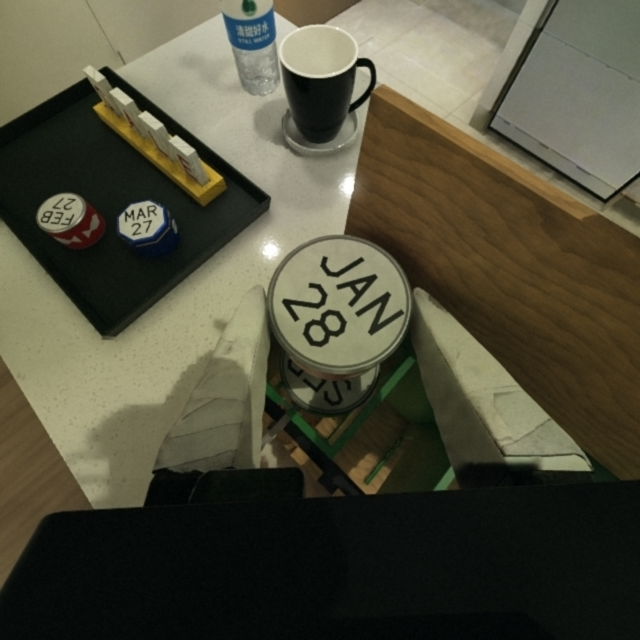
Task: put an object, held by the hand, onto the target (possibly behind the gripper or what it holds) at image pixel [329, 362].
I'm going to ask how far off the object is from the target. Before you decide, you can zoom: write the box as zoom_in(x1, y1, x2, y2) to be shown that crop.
zoom_in(180, 270, 410, 500)
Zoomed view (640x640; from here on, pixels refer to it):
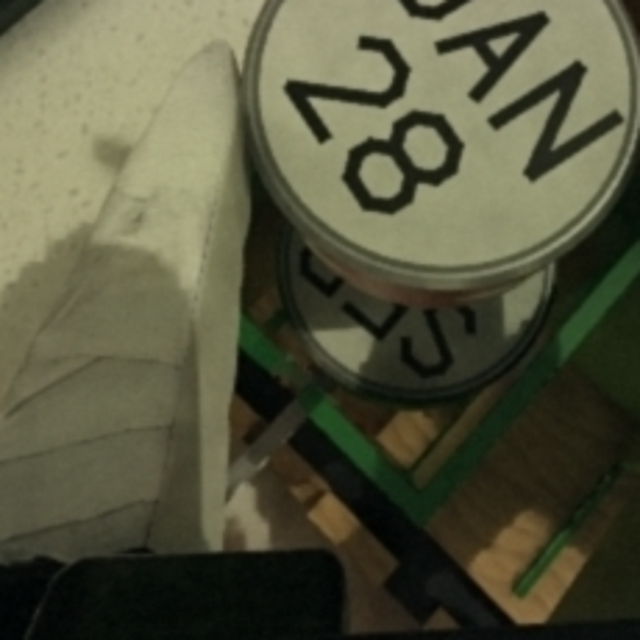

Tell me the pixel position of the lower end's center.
(434, 149)

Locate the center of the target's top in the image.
(415, 256)

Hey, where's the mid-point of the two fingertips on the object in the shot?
(438, 74)

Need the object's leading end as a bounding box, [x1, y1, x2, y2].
[277, 4, 591, 307]

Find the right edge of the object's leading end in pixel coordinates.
(591, 148)

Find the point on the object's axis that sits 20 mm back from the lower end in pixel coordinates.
(439, 115)

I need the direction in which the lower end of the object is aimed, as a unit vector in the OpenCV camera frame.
[0.01, 0.26, 0.97]

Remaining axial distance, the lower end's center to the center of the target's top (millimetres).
Unclear when looking along the axis: probably 17 to 34 mm. A look from the side would settle it.

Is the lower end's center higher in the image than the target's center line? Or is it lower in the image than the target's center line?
higher

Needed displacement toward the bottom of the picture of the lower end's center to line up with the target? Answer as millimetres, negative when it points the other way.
+14.2

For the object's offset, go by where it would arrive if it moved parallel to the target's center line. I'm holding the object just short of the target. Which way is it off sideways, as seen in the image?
Right.

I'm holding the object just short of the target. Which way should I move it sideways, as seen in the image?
Left.

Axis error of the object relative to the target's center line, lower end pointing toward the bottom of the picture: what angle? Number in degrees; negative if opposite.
-4
